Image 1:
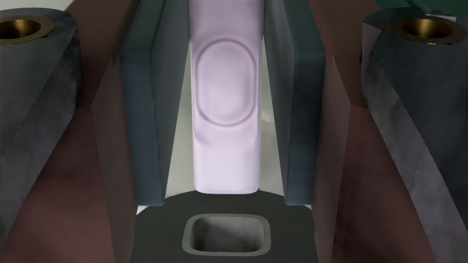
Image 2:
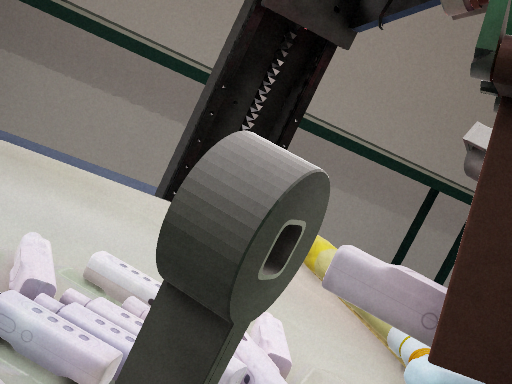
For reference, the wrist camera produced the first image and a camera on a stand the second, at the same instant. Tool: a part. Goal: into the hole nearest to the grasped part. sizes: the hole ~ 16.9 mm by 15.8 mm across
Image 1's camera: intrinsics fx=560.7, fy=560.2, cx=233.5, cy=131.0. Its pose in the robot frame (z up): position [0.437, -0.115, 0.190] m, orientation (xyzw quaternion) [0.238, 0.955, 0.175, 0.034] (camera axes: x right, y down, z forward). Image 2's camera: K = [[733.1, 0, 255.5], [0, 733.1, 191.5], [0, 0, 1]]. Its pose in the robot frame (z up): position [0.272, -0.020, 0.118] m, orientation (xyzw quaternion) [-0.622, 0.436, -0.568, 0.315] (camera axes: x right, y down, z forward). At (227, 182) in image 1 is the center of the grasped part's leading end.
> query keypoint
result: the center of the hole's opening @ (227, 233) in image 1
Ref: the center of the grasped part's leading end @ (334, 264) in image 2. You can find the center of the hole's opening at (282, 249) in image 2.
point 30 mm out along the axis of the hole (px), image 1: (227, 111)
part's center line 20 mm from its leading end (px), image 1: (227, 94)
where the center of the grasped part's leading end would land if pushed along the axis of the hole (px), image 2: (288, 237)
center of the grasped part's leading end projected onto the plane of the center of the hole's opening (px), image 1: (227, 242)
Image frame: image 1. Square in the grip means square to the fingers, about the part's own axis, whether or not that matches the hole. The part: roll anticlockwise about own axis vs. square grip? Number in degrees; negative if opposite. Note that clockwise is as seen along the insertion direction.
-1
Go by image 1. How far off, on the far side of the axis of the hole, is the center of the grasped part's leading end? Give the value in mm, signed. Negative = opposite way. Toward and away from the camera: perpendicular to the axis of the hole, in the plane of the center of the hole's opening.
-4
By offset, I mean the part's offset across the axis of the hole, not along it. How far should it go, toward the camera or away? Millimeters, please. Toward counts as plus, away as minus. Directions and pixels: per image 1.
-4 mm
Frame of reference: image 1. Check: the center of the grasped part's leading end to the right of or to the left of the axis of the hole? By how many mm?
0 mm
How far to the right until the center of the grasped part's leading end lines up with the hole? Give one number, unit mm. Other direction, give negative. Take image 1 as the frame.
0
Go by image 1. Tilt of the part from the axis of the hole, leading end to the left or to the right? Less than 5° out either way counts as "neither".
neither
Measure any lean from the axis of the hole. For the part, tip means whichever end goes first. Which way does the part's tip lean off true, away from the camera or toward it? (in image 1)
Away
